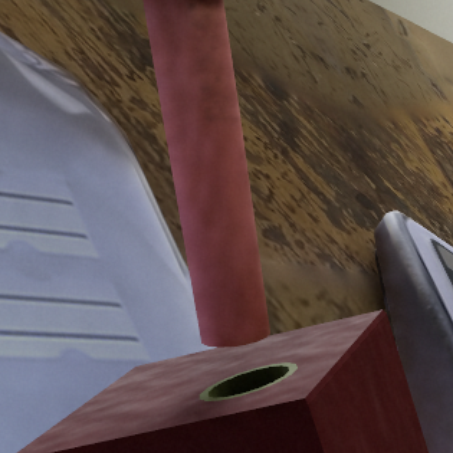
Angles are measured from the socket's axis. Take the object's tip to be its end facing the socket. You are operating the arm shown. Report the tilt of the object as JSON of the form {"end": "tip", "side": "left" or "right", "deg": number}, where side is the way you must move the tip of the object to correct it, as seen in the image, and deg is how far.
{"end": "tip", "side": "right", "deg": 10}
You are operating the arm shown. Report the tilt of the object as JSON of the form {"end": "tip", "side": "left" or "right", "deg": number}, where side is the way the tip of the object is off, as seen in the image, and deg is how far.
{"end": "tip", "side": "left", "deg": 10}
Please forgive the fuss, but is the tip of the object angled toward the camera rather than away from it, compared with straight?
No
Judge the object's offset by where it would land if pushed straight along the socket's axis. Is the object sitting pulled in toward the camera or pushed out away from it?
Pushed out away from the camera, 3 mm.
